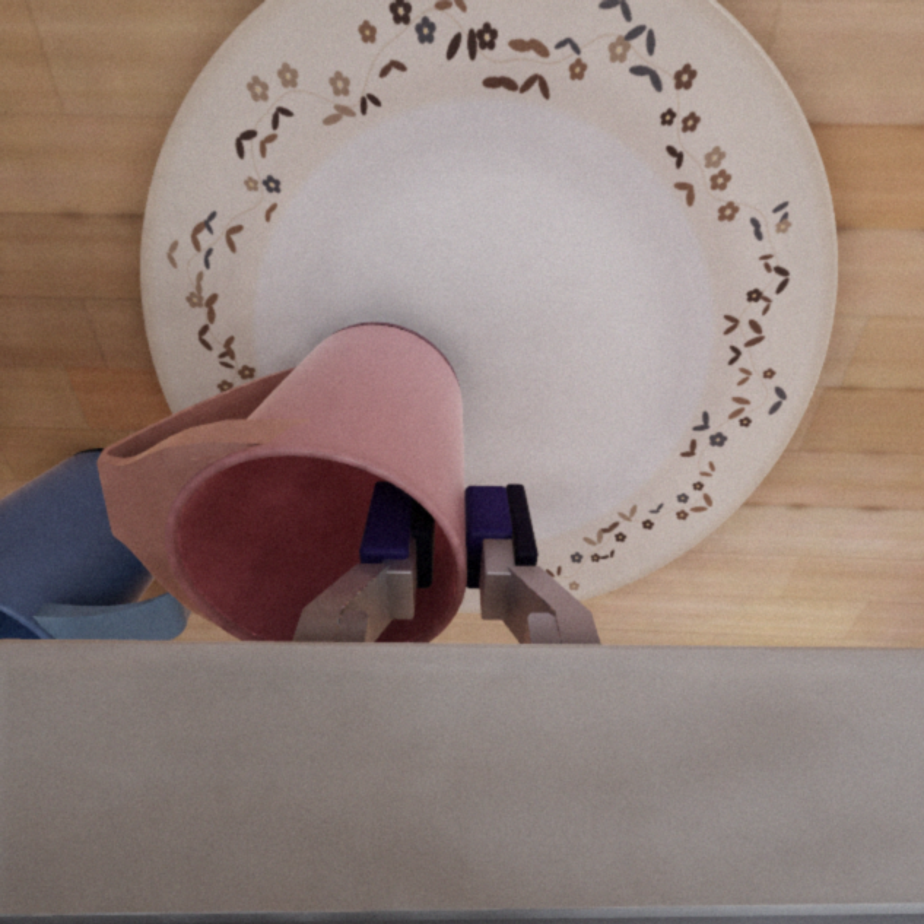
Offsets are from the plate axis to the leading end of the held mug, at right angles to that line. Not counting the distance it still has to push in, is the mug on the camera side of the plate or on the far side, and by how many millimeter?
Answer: On the far side, 16.5 mm.
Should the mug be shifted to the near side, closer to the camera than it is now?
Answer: Yes
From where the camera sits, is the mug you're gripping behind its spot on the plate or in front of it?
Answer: Behind
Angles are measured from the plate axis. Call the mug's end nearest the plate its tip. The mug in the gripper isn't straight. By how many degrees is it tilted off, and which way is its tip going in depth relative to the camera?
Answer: 2°, tip toward the camera
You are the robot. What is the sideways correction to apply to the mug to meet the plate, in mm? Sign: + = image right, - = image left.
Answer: +37.3 mm
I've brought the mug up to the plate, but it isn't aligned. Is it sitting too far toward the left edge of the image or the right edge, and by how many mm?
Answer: The left edge, 37.3 mm
